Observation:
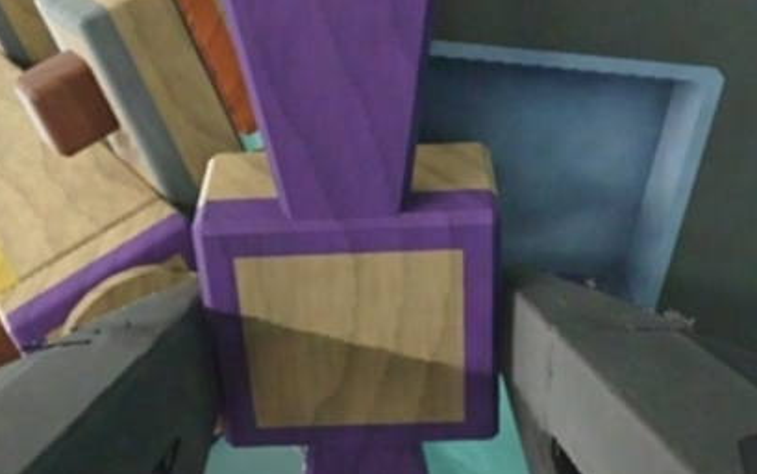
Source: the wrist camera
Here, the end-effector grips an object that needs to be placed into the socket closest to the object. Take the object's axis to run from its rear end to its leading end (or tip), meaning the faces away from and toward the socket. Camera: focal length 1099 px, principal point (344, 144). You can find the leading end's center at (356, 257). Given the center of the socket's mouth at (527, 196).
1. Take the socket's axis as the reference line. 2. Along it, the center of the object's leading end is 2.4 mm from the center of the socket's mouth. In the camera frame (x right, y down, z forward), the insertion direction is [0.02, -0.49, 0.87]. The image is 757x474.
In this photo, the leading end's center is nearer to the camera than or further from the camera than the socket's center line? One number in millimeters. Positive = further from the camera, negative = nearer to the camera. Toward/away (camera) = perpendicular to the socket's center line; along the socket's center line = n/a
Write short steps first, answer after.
Leading end at (356, 257), socket at (527, 196)
Gap along the axis ≈ 2.4 mm
Pushed straight in, it lands at (356, 246)
Its miss has a component of 32.0 px further from the camera
Scale that way ≈ 6.96 px/mm
Offset = 32.0 / 6.96 = 4.6 mm
Answer: 4.6
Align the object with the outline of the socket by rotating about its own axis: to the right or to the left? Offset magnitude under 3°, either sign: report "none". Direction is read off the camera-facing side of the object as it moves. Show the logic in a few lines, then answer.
Across its leading end, its midline runs from (225, 262) to (488, 252)
Matched to the socket, that would run from (224, 245) to (486, 269)
So it's rolled about 9° to the left
Answer: right
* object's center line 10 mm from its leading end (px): (354, 309)
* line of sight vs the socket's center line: 33°
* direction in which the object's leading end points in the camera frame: [0.02, -0.50, 0.87]
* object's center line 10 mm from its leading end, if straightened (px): (355, 309)
